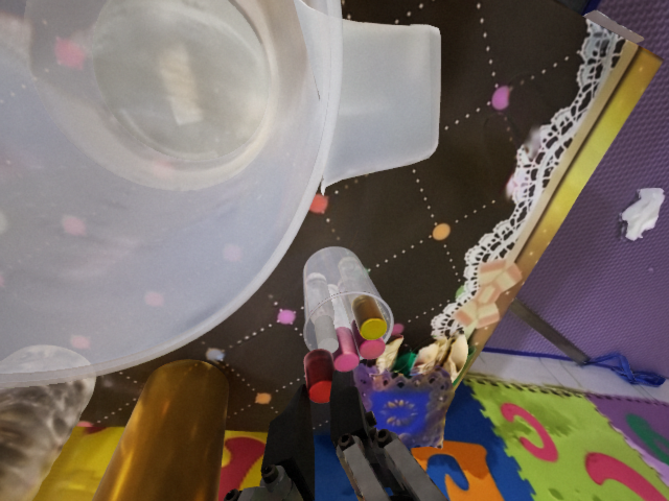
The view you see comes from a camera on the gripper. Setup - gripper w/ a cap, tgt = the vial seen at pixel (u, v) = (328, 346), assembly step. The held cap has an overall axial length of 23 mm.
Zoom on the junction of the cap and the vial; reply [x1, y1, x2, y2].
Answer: [280, 320, 390, 430]
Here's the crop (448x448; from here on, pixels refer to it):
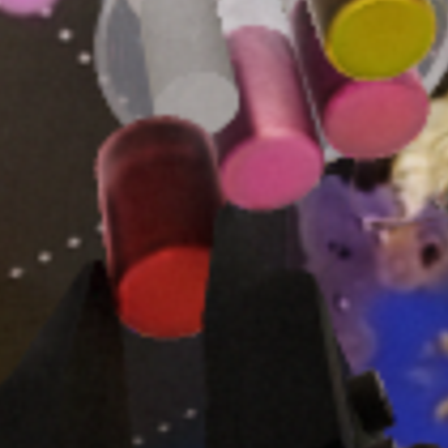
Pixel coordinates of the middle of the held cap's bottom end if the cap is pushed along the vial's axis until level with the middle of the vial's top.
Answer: [150, 126]
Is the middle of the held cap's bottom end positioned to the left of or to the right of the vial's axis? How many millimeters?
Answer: Left, 7.1 mm
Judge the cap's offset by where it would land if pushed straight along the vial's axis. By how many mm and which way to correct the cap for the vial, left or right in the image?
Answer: 7.1 mm right
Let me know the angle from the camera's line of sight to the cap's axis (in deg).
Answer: 47°
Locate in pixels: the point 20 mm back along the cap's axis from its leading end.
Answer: [176, 276]
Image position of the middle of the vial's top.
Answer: [196, 105]
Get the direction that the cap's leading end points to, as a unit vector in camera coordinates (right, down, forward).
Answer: [-0.17, -0.46, 0.87]
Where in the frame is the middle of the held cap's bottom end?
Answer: [155, 159]
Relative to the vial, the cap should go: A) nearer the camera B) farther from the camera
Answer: A
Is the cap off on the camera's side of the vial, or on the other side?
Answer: the other side
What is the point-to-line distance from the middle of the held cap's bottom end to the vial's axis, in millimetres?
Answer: 7.4 mm
